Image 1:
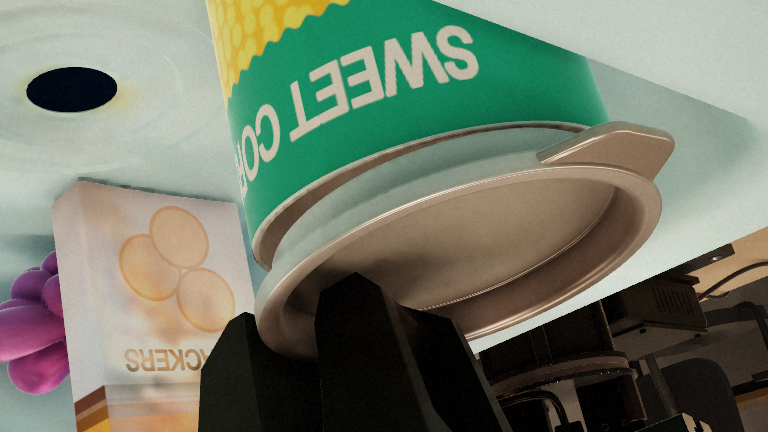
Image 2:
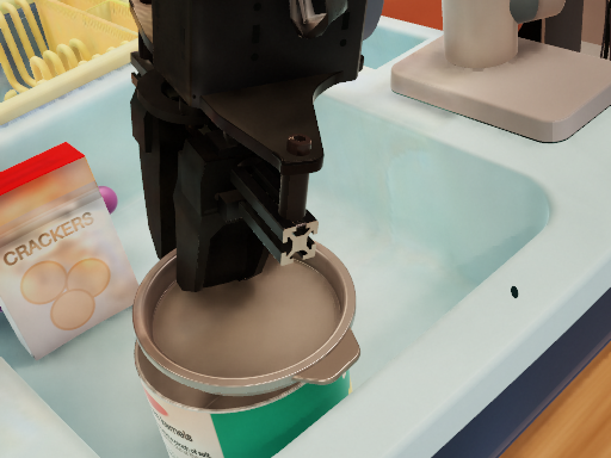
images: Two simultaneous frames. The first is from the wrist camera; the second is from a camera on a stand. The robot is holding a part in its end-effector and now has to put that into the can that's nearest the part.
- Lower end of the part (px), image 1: (444, 232)
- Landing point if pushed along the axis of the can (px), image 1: (438, 211)
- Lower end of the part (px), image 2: (246, 320)

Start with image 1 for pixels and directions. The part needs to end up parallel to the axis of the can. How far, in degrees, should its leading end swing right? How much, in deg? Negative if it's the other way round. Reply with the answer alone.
+3

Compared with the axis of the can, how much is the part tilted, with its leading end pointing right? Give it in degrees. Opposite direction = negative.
-3
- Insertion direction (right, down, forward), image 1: [-0.23, -0.91, 0.36]
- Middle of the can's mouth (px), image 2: (236, 330)
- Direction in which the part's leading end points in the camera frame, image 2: [0.05, 0.76, 0.64]
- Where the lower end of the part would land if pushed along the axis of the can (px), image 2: (249, 329)

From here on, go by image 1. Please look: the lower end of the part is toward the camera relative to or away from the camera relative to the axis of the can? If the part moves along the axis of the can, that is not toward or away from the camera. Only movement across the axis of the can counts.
Toward
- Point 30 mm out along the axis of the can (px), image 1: (490, 403)
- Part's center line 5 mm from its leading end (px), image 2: (245, 307)
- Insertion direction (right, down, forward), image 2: [0.14, 0.79, 0.60]

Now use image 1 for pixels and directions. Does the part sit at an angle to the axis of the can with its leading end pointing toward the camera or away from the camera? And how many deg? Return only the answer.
Away, 5°
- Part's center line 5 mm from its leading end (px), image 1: (454, 260)
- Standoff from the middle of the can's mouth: 3.7 mm
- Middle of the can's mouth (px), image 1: (438, 219)

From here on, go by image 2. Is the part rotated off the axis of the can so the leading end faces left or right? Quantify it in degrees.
Left, 5°

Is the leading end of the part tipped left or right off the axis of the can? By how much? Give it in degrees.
Left, 5°

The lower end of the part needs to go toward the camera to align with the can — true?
No

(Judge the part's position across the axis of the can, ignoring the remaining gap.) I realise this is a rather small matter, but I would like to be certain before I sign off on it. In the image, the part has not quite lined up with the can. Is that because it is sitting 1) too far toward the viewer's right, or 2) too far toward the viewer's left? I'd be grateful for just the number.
1

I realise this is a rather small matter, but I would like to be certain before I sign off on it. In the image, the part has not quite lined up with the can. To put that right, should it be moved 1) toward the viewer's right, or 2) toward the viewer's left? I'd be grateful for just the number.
2
